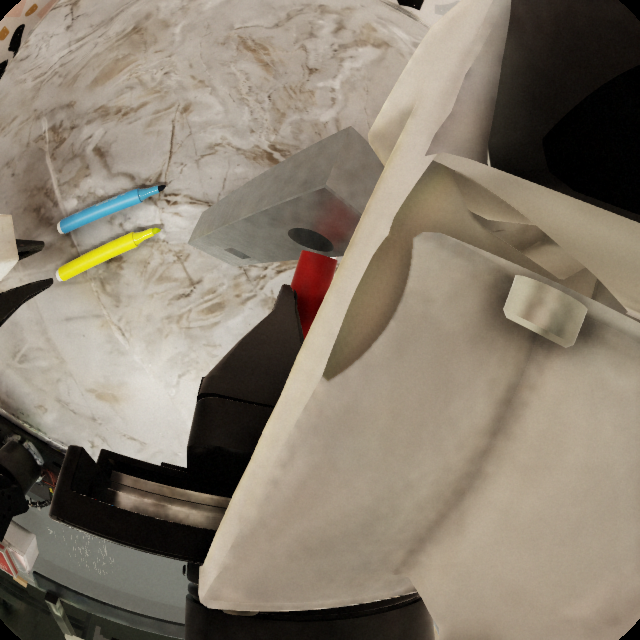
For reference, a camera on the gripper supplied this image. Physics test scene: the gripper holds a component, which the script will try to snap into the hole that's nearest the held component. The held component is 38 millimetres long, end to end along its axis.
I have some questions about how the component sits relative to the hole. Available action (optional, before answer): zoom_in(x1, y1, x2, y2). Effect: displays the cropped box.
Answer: zoom_in(250, 200, 400, 350)
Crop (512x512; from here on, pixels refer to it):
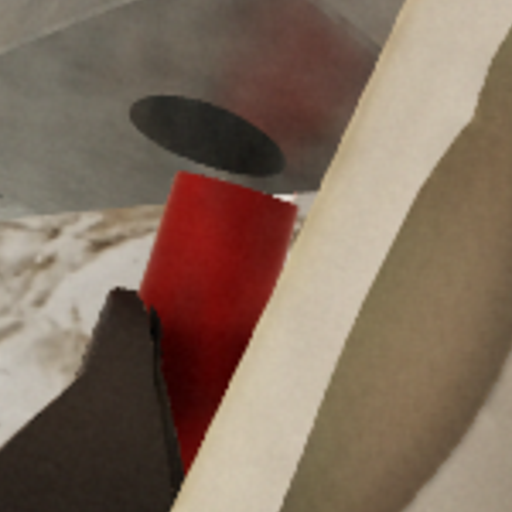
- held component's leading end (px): [238, 188]
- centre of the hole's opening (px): [206, 137]
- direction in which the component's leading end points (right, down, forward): [0.28, -0.95, -0.14]
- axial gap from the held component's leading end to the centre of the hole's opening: 7 mm
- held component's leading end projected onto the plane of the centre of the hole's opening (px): [255, 141]

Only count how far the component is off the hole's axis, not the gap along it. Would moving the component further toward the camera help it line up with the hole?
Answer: No

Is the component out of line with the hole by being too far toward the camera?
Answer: Yes

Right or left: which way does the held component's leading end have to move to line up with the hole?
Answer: left

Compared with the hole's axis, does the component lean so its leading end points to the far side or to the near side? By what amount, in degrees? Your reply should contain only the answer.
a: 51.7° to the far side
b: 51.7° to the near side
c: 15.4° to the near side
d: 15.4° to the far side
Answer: c

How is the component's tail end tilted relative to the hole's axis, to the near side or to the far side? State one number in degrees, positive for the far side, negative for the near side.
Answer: 15.4

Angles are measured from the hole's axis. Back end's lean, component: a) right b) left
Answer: a
